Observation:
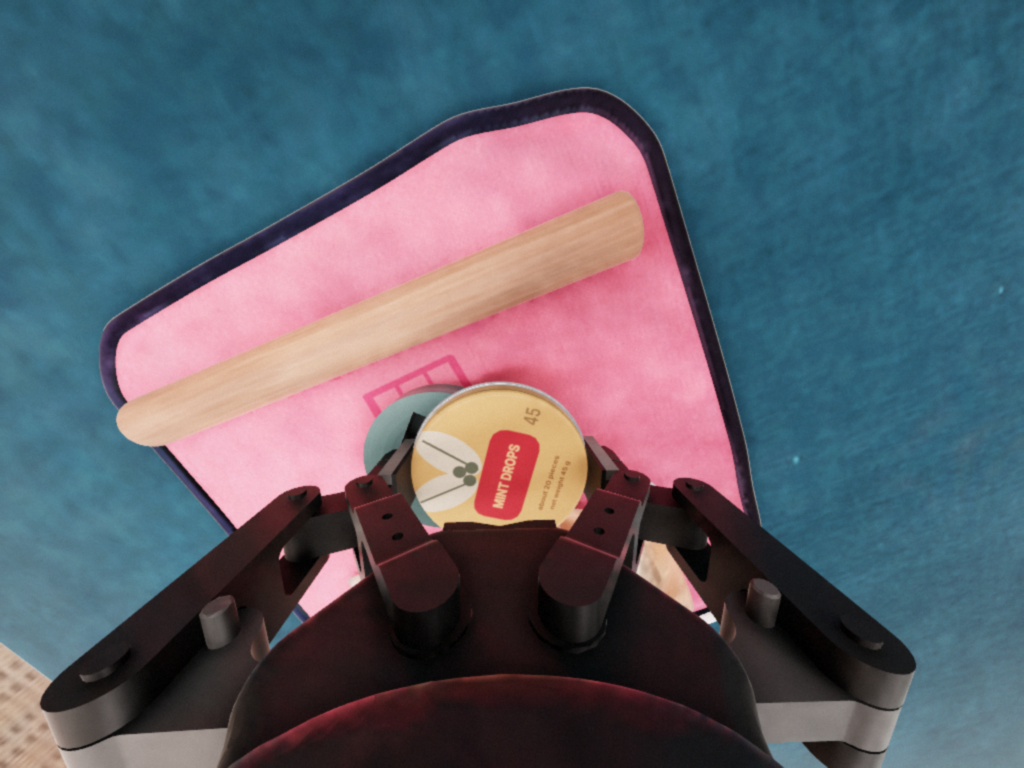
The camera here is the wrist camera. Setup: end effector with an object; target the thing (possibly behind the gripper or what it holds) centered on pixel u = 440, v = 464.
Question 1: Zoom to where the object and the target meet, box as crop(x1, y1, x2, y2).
crop(270, 140, 770, 640)
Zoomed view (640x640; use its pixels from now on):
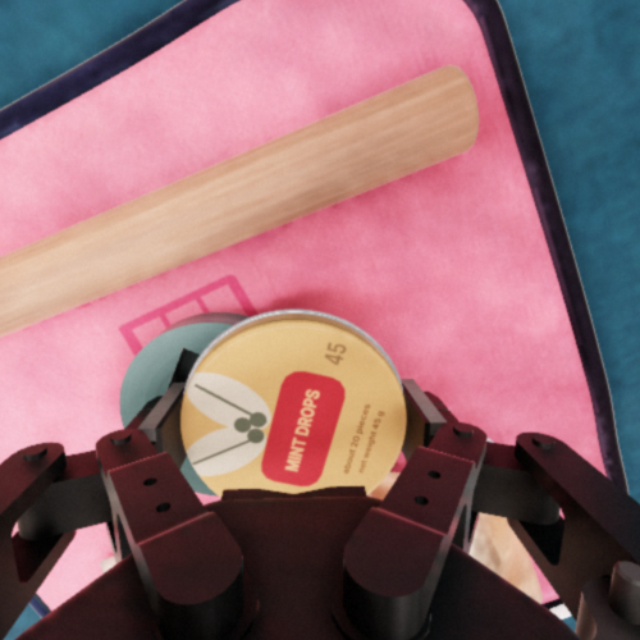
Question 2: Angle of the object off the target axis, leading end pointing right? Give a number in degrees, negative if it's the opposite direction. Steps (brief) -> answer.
Leading end at (294, 415)
10 mm back along its center line: (294, 431)
If it were straight, that would be at (293, 431)
The difference has a component of 1.4 px right
At about 3.04 px/mm, that's 1.4 / 3.04 = 0.5 mm
Its back end leans asin(0.5 / 10) = 3° that way, so its leading end points left
Answer: -3
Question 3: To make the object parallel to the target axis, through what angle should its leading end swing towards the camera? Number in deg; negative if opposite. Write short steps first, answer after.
Leading end at (294, 415)
10 mm back along its center line: (294, 431)
If it were straight, that would be at (293, 431)
The difference has a component of 1.0 px closer to the camera
At about 2.66 px/mm, that's 1.0 / 2.66 = 0.4 mm
Its back end leans asin(0.4 / 10) = 2° that way, so its leading end points farther from the camera
Answer: 2
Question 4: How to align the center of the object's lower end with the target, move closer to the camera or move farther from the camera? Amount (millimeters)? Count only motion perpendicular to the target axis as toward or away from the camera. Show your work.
Leading end at (294, 415), target at (218, 415)
Gap along the axis ≈ 7.0 mm
Pushed straight on, it lands at (295, 405)
Its miss has a component of 30.1 px closer to the camera
Scale that way ≈ 2.36 px/mm
Offset = 30.1 / 2.36 = 12.8 mm
Answer: Farther, 12.8 mm
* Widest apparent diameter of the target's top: 198 px
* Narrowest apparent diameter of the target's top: 170 px
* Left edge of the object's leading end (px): (184, 389)
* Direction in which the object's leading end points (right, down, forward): [-0.04, -0.27, 0.96]
